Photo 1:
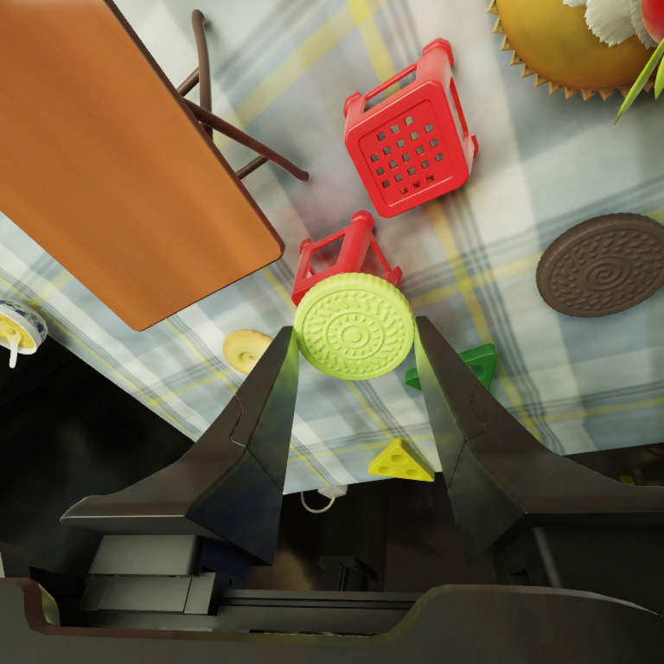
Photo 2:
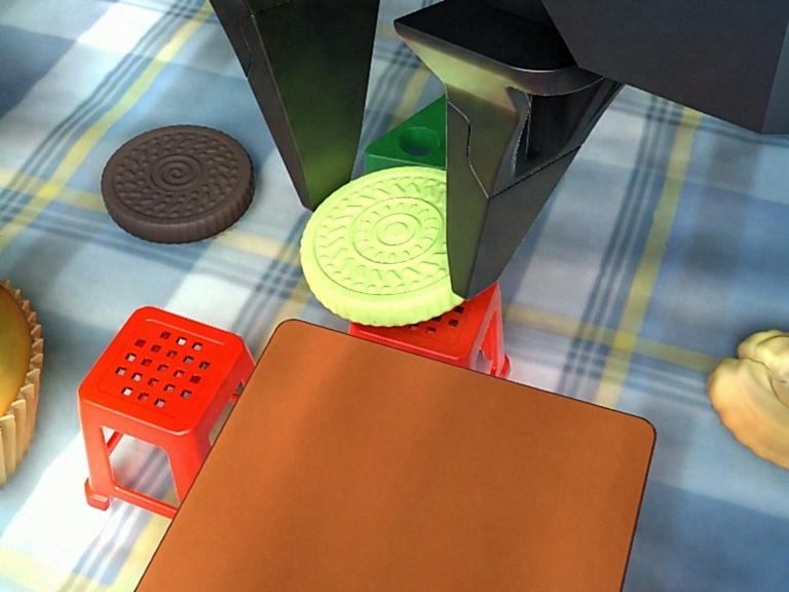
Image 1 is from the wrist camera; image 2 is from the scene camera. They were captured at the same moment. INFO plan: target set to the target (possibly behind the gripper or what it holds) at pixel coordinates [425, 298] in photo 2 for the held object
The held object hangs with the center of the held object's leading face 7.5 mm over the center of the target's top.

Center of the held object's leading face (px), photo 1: (354,325)
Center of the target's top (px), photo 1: (334,310)
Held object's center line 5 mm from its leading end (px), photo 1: (354,332)
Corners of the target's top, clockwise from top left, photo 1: (286,295), (347,268), (383,325), (324,345)
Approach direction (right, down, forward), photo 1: [0.20, -0.65, 0.74]
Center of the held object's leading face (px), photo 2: (401,253)
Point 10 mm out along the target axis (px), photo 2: (427,269)
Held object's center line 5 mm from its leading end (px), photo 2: (397,238)
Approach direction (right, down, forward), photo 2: [-0.01, 0.64, 0.77]
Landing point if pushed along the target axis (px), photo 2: (400,275)
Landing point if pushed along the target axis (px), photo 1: (357,313)
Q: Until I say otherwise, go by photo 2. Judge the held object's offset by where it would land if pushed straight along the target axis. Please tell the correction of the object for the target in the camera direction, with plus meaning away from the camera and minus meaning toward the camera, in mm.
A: -6.7 mm
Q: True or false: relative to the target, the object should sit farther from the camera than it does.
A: False
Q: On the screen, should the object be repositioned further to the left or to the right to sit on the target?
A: It should be repositioned further to the right.
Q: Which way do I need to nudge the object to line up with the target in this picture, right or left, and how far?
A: Right, 5.9 mm
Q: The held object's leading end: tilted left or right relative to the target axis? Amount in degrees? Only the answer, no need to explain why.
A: Right, 10°
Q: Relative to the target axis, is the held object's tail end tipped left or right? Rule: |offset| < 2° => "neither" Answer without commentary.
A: Left
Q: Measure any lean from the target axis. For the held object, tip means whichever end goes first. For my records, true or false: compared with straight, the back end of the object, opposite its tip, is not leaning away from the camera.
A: False
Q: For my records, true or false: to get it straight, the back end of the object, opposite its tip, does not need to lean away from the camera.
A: True
